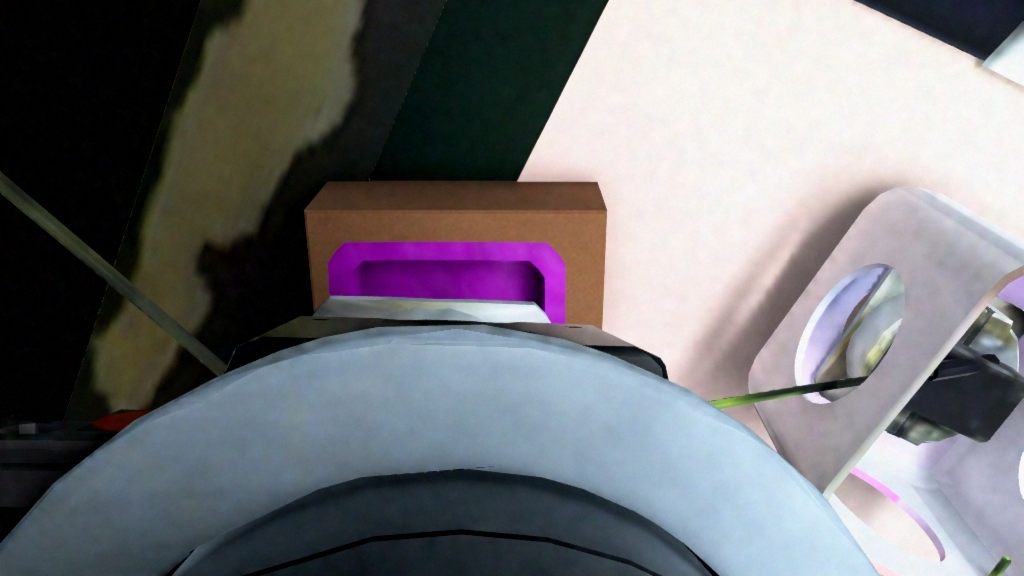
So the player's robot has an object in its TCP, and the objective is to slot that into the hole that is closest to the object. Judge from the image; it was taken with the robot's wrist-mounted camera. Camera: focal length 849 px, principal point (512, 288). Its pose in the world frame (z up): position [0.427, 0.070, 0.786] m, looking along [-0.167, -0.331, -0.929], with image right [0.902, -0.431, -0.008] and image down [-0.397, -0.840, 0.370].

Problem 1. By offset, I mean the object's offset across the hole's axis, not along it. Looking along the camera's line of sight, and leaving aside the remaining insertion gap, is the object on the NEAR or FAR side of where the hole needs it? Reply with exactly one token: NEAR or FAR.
NEAR
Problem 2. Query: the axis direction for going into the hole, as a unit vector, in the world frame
[0.00, 0.00, -1.00]
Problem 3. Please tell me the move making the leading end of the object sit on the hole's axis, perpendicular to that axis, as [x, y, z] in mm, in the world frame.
[-3.2, -7.7, 0.0]
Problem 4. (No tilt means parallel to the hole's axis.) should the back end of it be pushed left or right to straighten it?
left
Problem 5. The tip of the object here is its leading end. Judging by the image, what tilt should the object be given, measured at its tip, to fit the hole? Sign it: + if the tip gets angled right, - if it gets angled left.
4°
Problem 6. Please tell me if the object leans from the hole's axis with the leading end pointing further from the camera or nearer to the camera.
further
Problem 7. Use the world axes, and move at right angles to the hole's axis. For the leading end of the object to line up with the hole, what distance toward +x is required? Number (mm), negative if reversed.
-3
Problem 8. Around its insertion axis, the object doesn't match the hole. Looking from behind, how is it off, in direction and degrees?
Clockwise by 4°
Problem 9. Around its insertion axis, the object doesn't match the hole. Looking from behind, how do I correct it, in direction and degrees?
Counter-clockwise by 4°
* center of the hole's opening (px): (449, 344)
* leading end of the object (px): (430, 395)
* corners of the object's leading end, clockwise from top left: (310, 291), (553, 299), (537, 488), (315, 485)
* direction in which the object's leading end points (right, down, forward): [-0.07, -0.36, 0.93]
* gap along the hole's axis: 44 mm
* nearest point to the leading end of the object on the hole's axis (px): (433, 428)
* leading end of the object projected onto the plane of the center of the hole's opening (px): (446, 316)
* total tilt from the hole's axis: 4°
